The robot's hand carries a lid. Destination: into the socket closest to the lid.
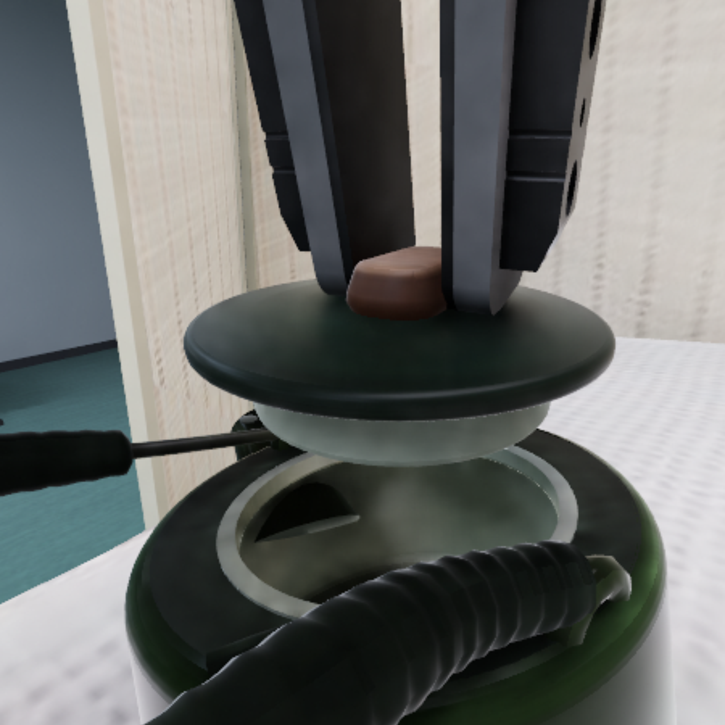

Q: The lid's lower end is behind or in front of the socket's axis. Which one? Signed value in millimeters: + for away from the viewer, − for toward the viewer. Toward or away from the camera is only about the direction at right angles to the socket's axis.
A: 3.9

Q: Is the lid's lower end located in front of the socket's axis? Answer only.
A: No

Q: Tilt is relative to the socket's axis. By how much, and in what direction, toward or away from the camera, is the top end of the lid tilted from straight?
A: 6° toward the camera

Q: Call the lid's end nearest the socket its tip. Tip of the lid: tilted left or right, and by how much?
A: Left by 4°

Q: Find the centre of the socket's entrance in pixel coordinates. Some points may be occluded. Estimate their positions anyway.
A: (398, 495)

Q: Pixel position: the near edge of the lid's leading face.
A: (412, 471)

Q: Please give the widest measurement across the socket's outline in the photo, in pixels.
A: 326

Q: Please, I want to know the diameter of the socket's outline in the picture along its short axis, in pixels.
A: 168

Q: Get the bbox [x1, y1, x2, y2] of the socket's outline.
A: [235, 434, 560, 605]

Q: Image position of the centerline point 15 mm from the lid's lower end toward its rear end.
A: (403, 301)

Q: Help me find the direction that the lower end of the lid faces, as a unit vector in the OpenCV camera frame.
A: [-0.02, 0.86, 0.51]

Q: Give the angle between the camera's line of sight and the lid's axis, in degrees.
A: 66

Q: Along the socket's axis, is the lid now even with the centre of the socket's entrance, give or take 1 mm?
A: No

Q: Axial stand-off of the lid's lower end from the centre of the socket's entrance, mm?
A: 17.0 mm

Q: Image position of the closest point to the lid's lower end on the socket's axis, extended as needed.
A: (389, 402)

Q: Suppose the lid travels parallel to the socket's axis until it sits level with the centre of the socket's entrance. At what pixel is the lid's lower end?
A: (412, 483)
